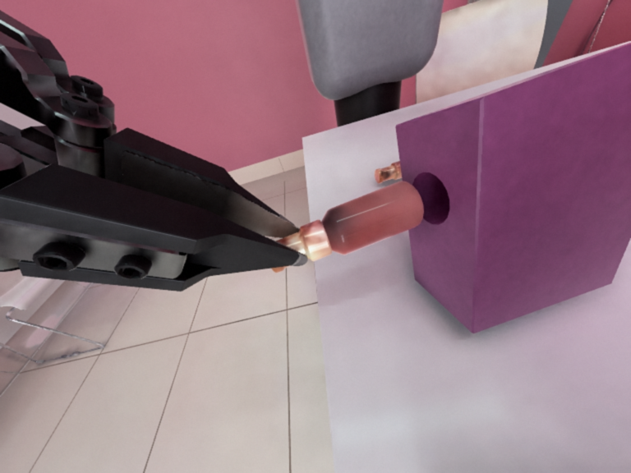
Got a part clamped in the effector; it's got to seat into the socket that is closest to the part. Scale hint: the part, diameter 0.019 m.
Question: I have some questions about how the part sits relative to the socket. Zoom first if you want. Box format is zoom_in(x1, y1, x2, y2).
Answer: zoom_in(250, 100, 490, 340)
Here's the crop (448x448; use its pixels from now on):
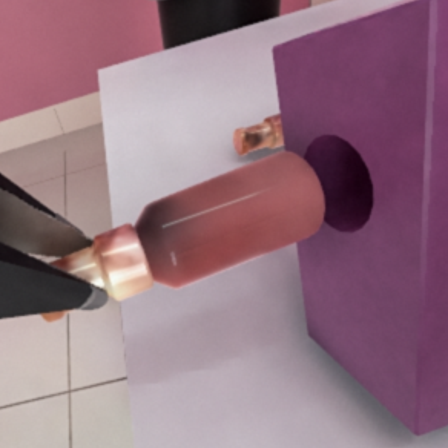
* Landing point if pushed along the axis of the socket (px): x=321, y=183
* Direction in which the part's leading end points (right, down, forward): [0.93, -0.36, 0.01]
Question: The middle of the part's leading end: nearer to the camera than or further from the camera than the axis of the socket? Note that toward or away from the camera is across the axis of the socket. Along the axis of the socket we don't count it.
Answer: Further
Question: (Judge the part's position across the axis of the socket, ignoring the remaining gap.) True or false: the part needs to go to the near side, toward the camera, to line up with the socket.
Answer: True
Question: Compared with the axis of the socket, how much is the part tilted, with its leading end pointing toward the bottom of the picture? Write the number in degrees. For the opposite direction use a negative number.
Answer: -1
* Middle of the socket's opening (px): x=333, y=185
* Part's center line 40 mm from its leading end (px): x=121, y=261
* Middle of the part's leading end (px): x=299, y=192
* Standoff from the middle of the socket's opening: 5 mm
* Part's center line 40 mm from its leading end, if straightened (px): x=119, y=256
